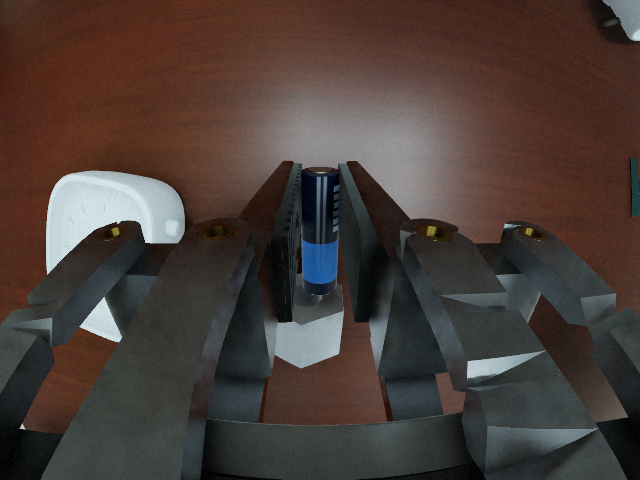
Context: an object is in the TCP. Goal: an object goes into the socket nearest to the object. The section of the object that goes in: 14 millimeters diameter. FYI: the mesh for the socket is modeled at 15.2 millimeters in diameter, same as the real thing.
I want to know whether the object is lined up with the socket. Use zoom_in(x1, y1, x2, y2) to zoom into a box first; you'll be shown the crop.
zoom_in(210, 150, 410, 350)
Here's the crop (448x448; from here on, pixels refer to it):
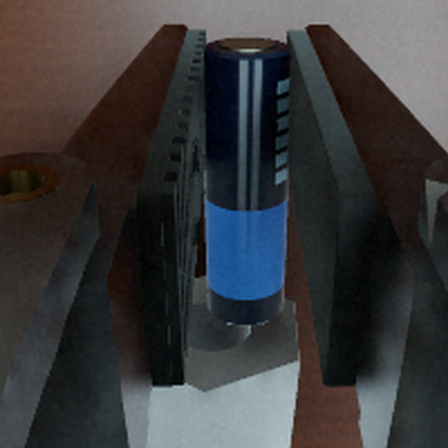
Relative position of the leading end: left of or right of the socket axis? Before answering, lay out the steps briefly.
Leading end at (245, 312), socket at (210, 325)
Gap along the axis ≈ 3.4 mm
Pushed straight in, it lands at (244, 326)
Its miss has a component of 34.1 px right
Scale that way ≈ 5.29 px/mm
Offset = 34.1 / 5.29 = 6.4 mm
Answer: right
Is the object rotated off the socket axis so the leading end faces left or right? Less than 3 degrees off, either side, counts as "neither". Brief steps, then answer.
Leading end at (245, 312)
50 mm back along its center line: (247, 44)
If it were straight, that would be at (259, 45)
The difference has a component of 12.1 px left
At about 6.43 px/mm, that's 12.1 / 6.43 = 1.9 mm
Its tail end leans asin(1.9 / 50) = 2° that way, so its leading end points right
Answer: neither
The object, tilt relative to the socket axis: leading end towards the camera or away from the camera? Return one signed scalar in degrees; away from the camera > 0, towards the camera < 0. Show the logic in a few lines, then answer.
If it were straight, the object would be seen about 54° from end-on
It's seen about 55° from end-on
Its tail end leans 55 - 54 = 1° away from the camera, so its leading end points towards the camera
Answer: -1
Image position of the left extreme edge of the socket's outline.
(170, 323)
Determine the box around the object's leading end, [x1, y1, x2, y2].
[210, 293, 280, 332]
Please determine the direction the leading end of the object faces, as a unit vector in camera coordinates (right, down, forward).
[-0.01, 0.90, 0.43]
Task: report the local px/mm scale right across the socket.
5.3
